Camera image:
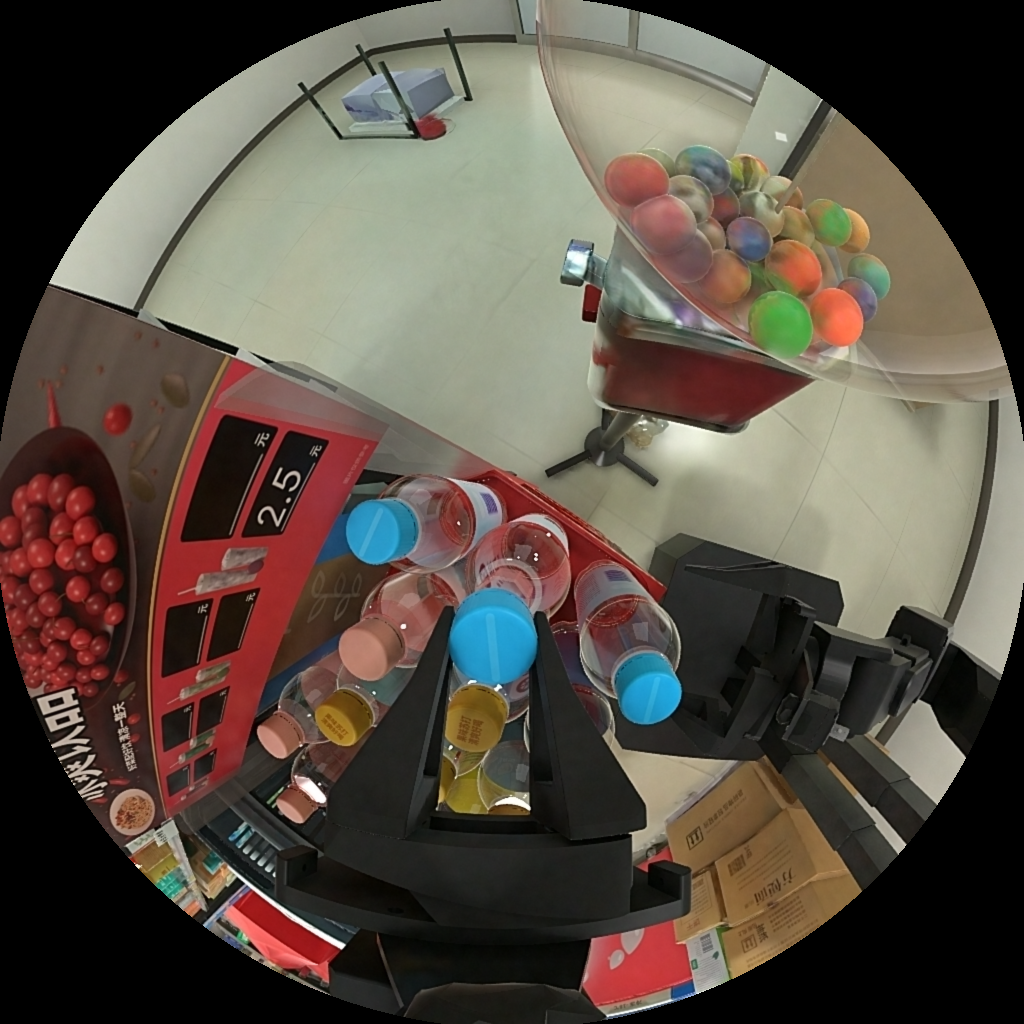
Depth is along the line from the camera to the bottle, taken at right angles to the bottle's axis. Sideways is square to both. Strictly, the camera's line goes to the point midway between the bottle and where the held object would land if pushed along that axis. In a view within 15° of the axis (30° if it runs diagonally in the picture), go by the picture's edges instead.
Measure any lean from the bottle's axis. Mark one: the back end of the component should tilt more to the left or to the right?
left

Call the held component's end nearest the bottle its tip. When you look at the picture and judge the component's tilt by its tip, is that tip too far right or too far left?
The tip is too far left.

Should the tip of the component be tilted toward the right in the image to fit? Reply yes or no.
yes

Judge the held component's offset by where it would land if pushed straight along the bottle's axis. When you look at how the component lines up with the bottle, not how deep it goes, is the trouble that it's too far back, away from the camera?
Yes
